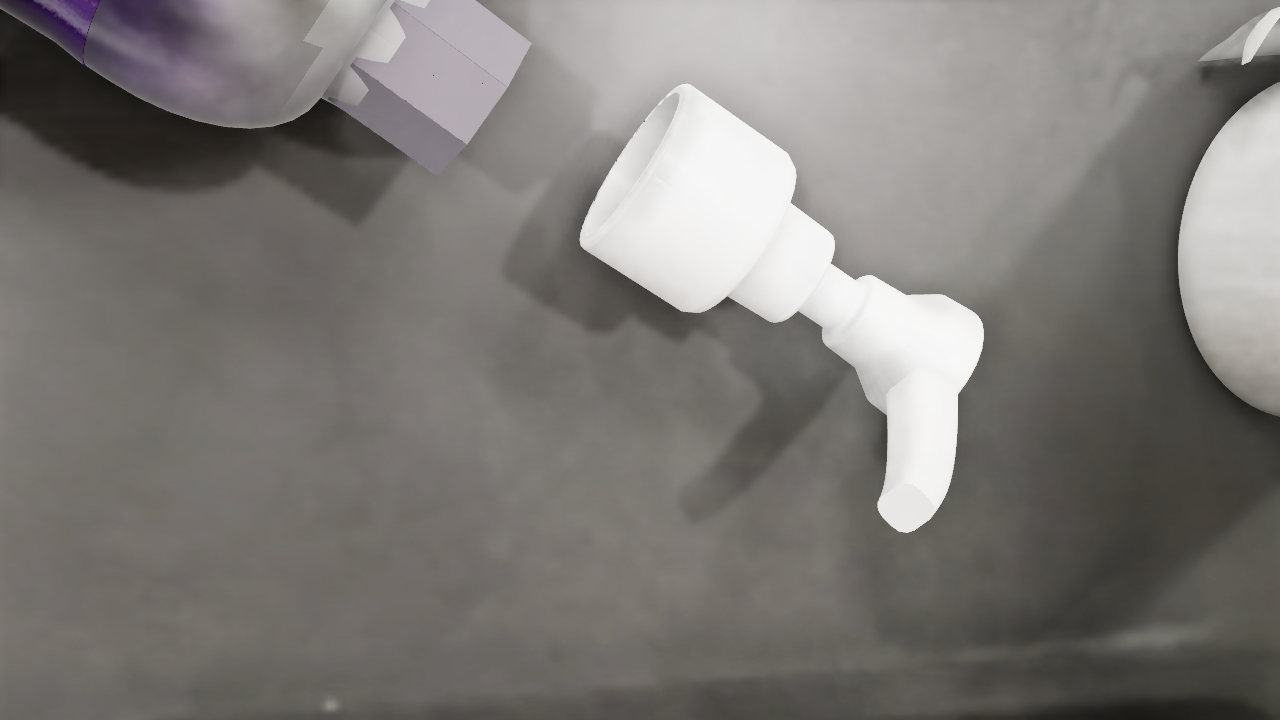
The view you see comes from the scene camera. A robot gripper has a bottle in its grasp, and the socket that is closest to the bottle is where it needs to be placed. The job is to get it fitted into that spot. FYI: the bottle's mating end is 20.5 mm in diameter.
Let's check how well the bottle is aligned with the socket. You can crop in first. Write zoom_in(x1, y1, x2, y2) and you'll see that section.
zoom_in(180, 0, 730, 550)
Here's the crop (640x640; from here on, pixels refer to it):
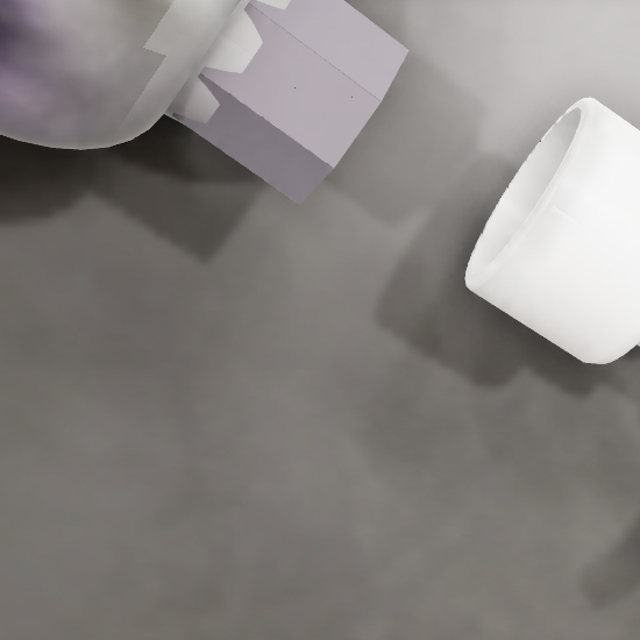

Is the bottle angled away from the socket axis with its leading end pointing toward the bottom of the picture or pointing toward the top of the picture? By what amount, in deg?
Down, 2.8°

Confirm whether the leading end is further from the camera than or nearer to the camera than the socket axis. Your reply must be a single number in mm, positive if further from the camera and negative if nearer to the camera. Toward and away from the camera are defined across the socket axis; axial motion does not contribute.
-6.9

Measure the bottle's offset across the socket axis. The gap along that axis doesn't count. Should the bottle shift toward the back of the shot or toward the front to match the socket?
Toward the back

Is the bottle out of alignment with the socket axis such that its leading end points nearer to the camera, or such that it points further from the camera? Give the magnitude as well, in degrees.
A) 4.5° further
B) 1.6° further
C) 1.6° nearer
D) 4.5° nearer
A

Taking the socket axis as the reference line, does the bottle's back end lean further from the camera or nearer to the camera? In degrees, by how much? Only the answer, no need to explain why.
Nearer, 4.5°
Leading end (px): (352, 124)
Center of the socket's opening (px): (524, 191)
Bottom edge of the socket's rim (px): (471, 274)
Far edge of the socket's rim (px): (512, 184)
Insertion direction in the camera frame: [0.82, 0.51, 0.25]
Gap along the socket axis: 21.5 mm
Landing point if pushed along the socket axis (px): (512, 229)
